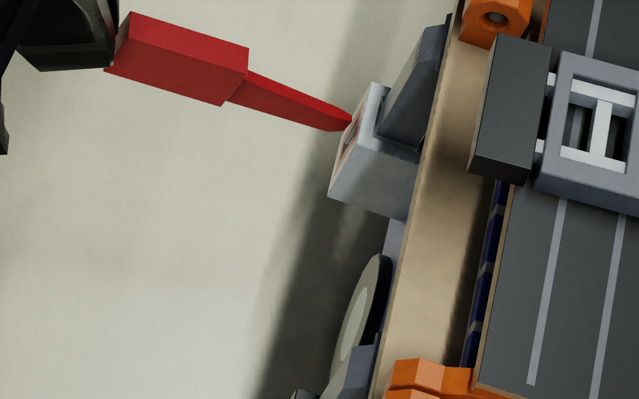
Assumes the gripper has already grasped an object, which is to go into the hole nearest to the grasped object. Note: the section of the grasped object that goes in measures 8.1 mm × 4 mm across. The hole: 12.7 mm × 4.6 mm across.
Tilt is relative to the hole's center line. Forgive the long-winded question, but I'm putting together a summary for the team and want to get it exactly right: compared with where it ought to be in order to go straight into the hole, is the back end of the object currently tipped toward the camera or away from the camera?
Toward
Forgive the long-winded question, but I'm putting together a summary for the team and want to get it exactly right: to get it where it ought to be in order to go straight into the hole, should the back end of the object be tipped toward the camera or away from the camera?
Away
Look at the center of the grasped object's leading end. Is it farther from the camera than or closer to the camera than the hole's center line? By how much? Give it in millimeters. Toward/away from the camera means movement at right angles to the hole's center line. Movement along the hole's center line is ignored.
Can't tell exactly from this view: somewhere between 11.0 mm closer and 0.0 mm. A closer look or another angle would help.
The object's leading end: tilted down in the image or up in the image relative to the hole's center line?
Up
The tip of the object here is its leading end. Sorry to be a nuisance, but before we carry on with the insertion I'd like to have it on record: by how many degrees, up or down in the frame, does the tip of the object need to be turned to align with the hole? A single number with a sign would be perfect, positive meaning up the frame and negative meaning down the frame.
-2°
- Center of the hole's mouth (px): (349, 138)
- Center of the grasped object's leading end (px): (347, 123)
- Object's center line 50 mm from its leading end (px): (184, 73)
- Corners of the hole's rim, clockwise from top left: (357, 119), (354, 133), (341, 157), (345, 143)
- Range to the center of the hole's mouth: 66.2 cm
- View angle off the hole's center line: 84°
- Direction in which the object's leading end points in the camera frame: [0.90, 0.26, 0.35]
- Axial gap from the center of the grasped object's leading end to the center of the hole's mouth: 2.0 mm
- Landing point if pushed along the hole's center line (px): (354, 126)
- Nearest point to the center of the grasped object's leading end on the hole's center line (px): (342, 136)
